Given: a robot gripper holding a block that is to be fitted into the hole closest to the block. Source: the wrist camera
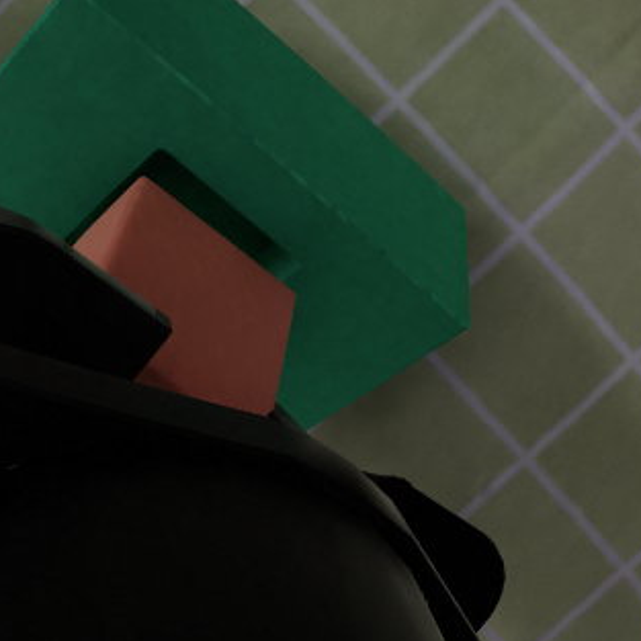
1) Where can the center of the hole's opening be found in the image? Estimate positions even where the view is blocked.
x=172, y=259
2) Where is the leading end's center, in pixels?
x=161, y=291
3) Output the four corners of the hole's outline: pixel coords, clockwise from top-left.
x=49, y=252, x=159, y=145, x=303, y=265, x=182, y=356
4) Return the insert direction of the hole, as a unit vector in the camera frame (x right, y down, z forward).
[0.24, -0.53, 0.81]
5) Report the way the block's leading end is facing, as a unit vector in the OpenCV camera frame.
[0.25, -0.53, 0.81]
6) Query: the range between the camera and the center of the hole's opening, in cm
18.9 cm
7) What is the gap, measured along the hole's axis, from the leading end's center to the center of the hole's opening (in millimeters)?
17.6 mm
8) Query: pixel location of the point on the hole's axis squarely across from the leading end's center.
x=151, y=317
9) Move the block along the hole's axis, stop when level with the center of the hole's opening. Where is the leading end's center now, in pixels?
x=182, y=233
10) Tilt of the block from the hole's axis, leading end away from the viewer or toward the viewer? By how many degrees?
0°
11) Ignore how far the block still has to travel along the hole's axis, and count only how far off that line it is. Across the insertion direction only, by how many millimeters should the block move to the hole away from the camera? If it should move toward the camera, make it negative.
+6.8 mm
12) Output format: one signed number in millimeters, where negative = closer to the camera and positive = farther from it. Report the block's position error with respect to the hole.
-6.8
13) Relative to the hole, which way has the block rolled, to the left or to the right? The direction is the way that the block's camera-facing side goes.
left
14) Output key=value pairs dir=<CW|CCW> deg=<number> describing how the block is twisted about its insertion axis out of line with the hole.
dir=CCW deg=2
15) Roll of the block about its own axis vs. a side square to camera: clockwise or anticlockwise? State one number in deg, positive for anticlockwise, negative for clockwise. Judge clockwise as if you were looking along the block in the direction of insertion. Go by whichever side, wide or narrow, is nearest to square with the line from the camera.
-22
